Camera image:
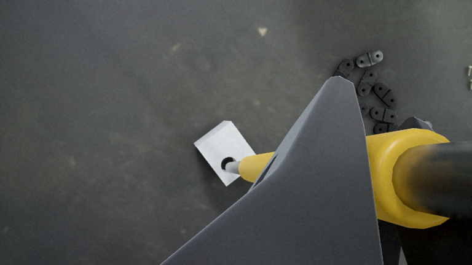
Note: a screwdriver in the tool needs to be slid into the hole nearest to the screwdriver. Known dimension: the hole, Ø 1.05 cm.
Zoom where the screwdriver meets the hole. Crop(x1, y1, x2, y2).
crop(180, 120, 280, 220)
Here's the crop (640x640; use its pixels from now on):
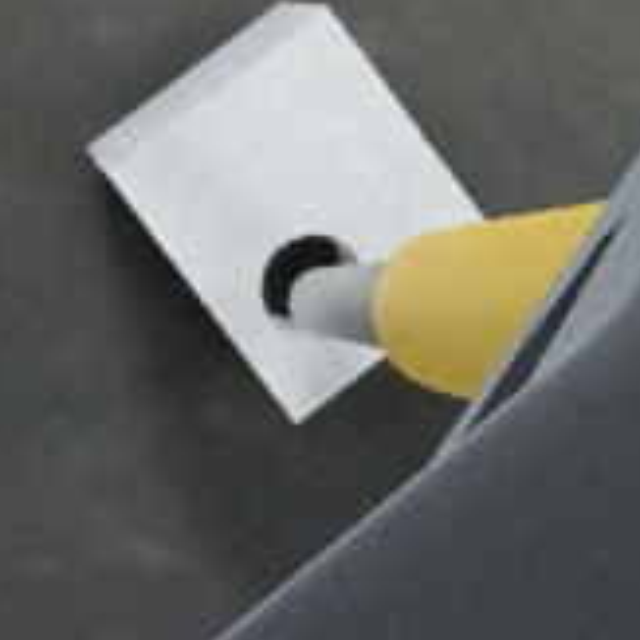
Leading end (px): [322, 301]
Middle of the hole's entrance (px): [313, 287]
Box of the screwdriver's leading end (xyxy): [288, 268, 355, 335]
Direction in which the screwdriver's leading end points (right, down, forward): [-0.10, 0.08, 0.99]

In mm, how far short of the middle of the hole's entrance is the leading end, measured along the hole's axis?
Unclear from nearly end-on: probably 0 to 28 mm. A look from the side would help.
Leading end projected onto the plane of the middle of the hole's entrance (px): [311, 292]
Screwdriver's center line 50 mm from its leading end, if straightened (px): [406, 378]

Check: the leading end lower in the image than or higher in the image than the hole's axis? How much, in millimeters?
Lower, 0.5 mm

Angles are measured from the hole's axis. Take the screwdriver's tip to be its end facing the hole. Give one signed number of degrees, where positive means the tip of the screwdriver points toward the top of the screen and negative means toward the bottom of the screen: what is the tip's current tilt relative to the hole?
-7

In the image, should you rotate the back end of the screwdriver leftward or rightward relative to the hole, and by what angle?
Rightward, 3°

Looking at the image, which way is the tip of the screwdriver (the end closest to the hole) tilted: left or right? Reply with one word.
right
